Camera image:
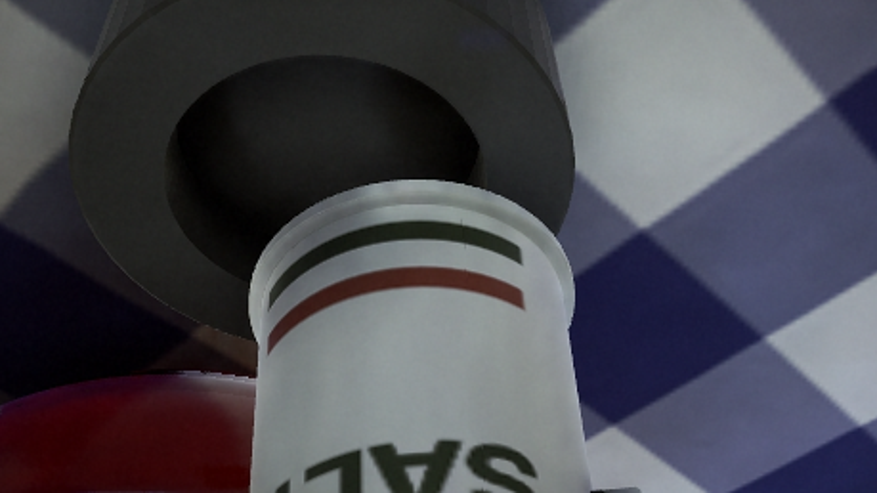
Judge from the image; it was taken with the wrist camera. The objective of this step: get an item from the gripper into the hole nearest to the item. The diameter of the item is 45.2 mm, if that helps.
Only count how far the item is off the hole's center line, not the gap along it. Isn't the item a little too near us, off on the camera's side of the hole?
No
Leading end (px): (413, 297)
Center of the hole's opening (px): (327, 189)
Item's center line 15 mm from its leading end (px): (416, 380)
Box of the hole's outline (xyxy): [164, 54, 486, 300]
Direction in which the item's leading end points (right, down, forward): [-0.07, -0.66, 0.75]
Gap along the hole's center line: 13.2 mm
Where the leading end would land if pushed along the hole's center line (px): (411, 234)
